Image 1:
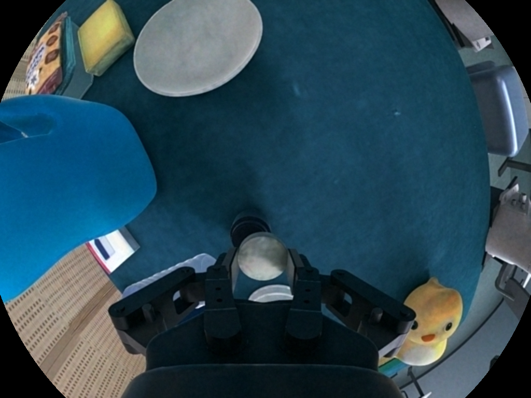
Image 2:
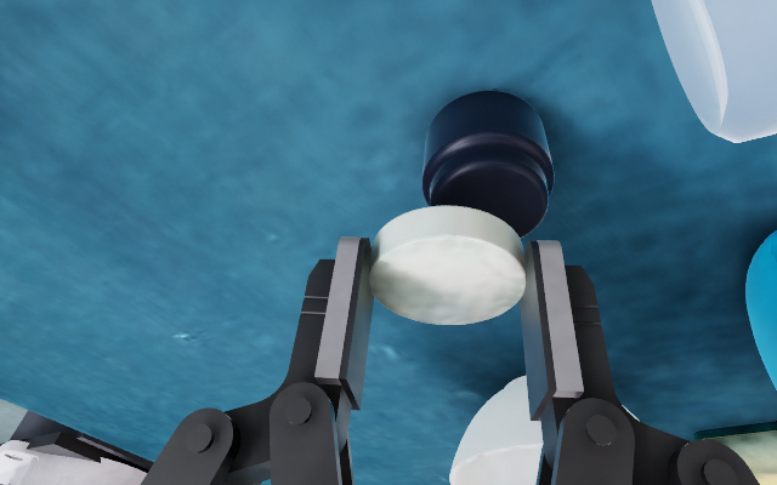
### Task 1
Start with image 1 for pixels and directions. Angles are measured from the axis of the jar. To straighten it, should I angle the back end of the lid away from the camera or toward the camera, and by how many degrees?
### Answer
Away from the camera, 4 degrees
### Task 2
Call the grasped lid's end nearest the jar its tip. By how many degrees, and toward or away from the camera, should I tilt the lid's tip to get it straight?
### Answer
4 degrees, toward the camera.
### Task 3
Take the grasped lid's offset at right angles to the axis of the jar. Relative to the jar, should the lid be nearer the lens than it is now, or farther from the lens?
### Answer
Nearer
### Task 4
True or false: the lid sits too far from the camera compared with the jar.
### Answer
True
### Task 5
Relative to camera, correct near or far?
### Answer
Near
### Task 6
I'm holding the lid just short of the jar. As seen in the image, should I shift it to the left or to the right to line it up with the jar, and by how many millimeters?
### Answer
To the left, 12.1 mm
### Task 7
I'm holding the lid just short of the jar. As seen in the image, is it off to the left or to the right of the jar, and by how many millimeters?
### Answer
To the right, 12.1 mm
